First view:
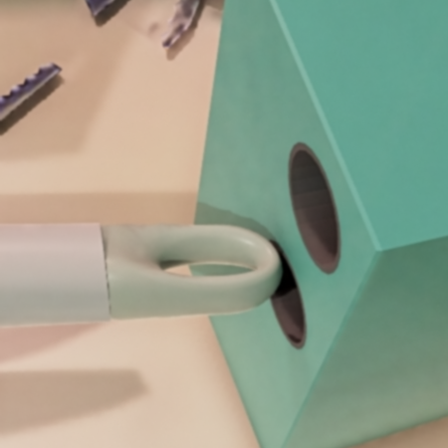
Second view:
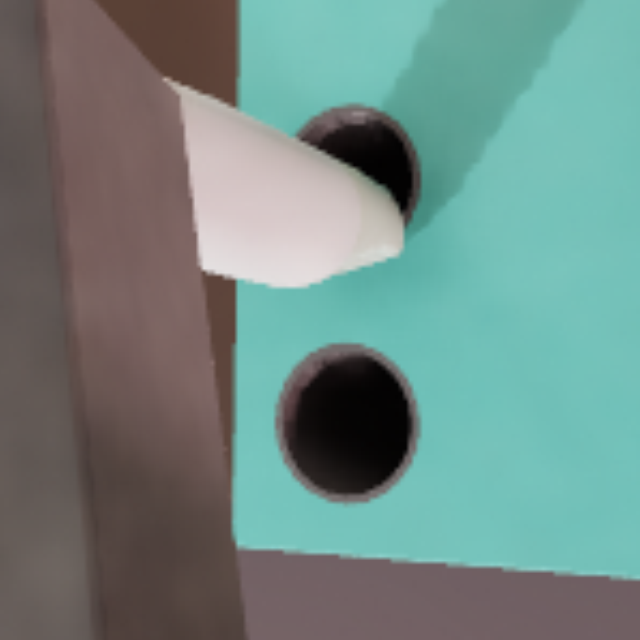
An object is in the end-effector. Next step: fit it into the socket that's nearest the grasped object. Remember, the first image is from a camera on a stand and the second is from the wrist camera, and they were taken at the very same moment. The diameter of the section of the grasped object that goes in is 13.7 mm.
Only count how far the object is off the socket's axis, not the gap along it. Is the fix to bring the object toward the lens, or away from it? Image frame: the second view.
Away from the lens, 3.0 mm.
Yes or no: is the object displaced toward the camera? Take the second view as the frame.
Yes
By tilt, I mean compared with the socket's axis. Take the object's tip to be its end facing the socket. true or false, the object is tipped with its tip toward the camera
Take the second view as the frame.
false
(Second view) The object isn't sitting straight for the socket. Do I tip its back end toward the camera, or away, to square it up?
Away
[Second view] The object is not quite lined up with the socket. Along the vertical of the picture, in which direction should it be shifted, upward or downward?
Upward
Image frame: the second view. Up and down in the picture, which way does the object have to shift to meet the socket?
Up
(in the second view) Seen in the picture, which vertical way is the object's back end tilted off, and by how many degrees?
Up, 3°
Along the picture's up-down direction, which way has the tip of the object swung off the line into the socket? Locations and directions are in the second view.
Downward
